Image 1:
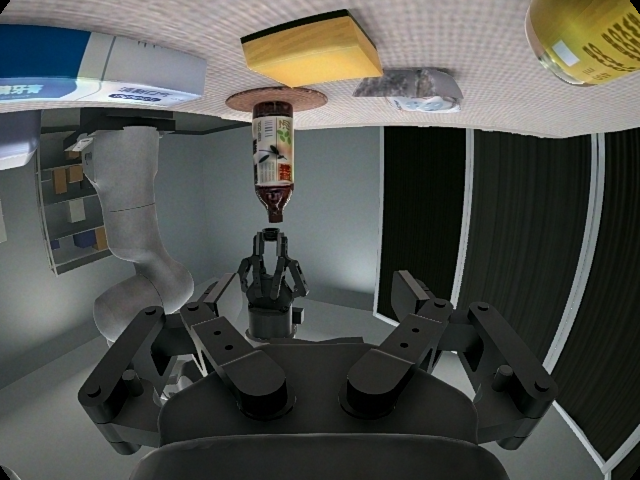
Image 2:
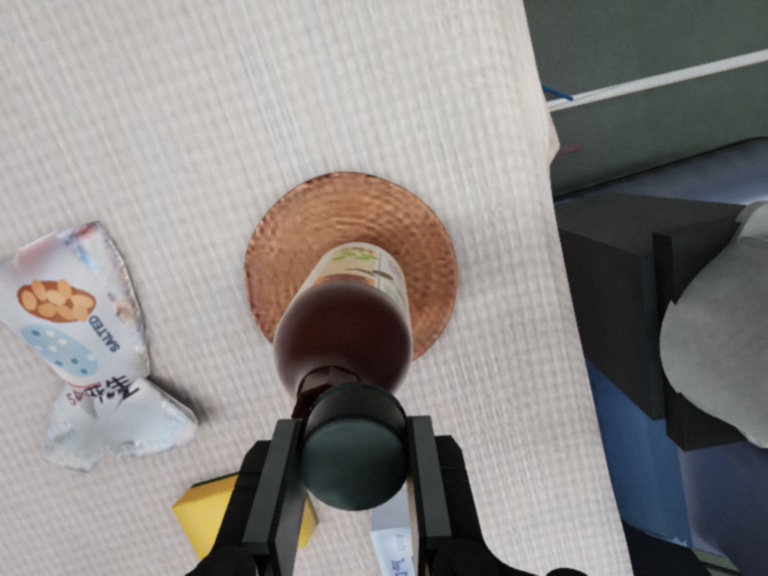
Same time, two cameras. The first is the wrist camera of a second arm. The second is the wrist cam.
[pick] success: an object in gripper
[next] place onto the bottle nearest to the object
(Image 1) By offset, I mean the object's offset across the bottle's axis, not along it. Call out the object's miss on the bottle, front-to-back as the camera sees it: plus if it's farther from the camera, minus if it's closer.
+7.8 mm

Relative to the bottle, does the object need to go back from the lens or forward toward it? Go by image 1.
Forward toward the lens, 7.8 mm.

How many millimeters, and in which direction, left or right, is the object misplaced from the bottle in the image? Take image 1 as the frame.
8.7 mm, left

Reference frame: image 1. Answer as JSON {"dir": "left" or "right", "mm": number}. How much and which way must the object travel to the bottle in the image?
{"dir": "right", "mm": 8.7}
